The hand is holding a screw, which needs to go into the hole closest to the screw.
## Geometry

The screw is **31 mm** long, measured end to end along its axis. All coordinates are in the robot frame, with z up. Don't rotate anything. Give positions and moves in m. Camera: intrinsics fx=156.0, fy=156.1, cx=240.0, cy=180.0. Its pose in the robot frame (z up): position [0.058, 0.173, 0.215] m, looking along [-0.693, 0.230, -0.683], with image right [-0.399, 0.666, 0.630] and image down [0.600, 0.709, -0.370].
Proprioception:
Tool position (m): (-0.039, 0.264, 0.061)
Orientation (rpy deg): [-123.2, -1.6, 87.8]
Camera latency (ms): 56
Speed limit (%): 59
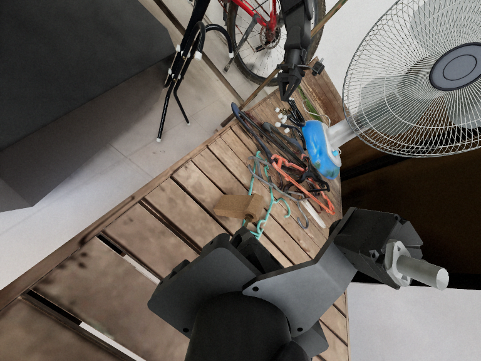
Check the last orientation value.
[-123.2, -1.6, 87.8]
